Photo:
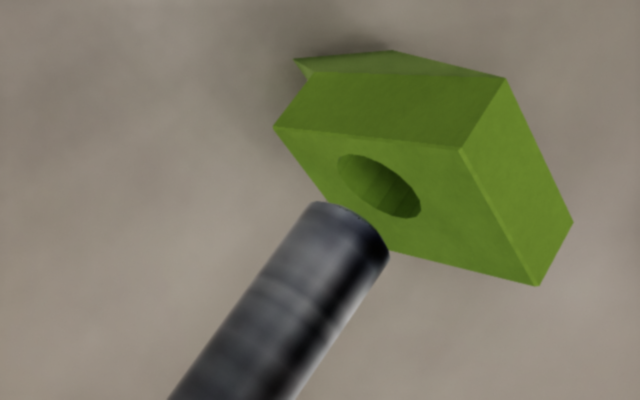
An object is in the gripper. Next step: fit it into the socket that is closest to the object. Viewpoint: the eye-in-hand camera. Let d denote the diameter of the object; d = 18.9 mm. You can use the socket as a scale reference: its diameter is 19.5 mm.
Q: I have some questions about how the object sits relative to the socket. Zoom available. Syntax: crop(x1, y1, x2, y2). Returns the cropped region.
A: crop(200, 10, 590, 400)
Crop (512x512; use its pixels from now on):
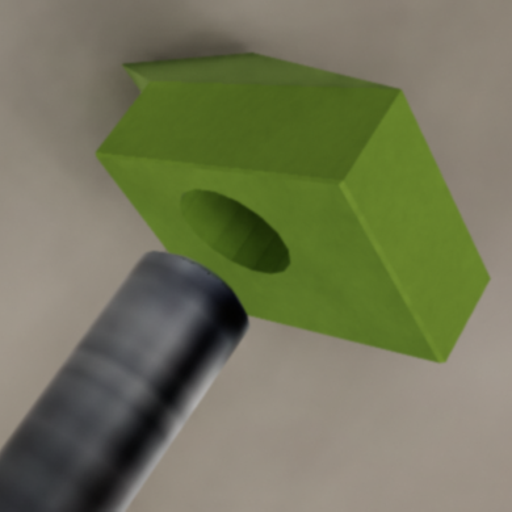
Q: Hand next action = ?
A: Move the object 3.4 mm further from the camera. Then slide it straight in.
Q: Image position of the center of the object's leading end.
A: [201, 283]
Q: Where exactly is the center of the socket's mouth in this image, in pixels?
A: [233, 232]
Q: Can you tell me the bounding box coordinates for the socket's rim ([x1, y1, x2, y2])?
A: [178, 188, 290, 273]
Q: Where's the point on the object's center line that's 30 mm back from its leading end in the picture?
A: [82, 452]
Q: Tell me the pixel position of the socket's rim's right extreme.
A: [287, 268]
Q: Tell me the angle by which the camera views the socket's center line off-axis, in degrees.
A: 65°
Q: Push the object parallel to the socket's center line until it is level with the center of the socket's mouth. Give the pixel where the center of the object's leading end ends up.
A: [240, 225]
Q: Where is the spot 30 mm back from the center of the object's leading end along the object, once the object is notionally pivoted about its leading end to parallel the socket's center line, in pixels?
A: [86, 454]
